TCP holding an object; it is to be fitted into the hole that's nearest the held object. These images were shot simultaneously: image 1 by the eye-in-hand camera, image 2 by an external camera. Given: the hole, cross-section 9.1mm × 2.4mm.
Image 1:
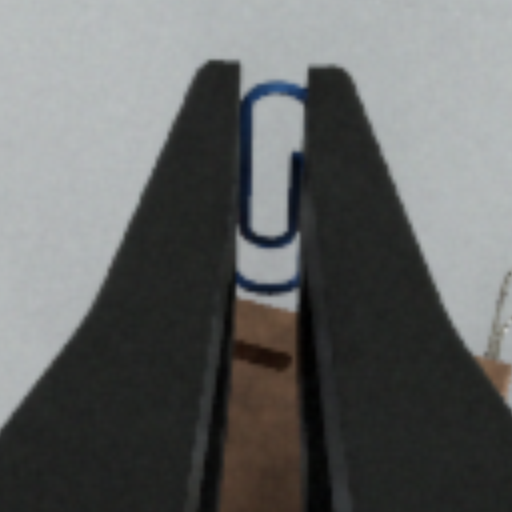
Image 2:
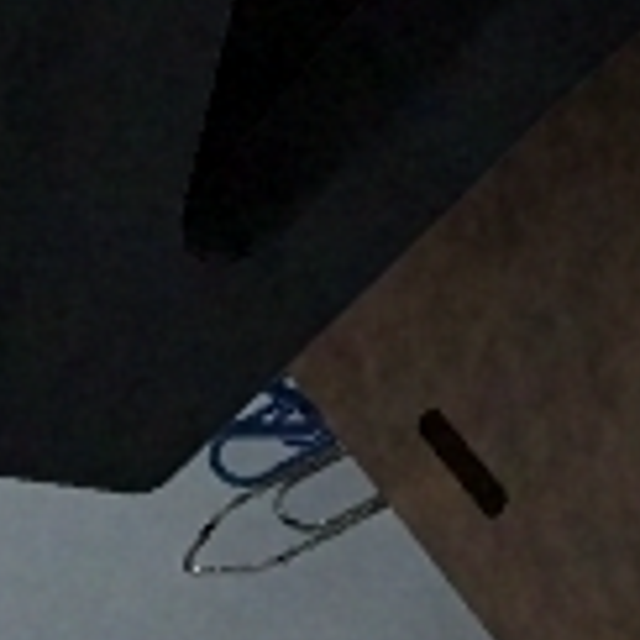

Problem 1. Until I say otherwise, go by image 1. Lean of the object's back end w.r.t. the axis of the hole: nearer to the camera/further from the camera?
nearer

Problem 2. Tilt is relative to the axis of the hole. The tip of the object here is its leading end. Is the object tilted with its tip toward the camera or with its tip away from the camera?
It's tilted 4° with its tip away from the camera.

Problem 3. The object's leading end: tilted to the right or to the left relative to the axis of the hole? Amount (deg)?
0°

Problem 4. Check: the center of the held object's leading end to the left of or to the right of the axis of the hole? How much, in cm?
0.16 cm right

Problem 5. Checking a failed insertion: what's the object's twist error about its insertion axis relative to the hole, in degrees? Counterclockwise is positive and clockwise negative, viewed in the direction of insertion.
14°

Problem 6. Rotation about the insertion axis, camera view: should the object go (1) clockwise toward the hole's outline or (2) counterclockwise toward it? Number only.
1

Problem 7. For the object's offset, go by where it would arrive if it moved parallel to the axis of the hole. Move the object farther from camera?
Yes

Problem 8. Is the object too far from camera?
No
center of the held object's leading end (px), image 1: (266,293)
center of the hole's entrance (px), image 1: (248,352)
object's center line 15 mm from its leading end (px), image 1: (269,188)
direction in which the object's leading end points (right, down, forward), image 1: [-0.04, 0.78, 0.63]
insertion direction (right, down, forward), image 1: [-0.05, 0.82, 0.57]
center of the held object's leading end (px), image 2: (309,405)
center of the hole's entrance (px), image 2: (461,461)
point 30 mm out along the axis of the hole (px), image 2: (98,488)
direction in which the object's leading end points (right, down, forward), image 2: [0.80, 0.03, 0.60]
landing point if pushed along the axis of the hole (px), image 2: (464,398)
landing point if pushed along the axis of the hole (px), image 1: (262,383)

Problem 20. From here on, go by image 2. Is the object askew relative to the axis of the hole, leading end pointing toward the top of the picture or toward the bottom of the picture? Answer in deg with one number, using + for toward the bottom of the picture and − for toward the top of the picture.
+3

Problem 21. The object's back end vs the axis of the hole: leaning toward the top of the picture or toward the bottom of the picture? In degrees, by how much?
3° up
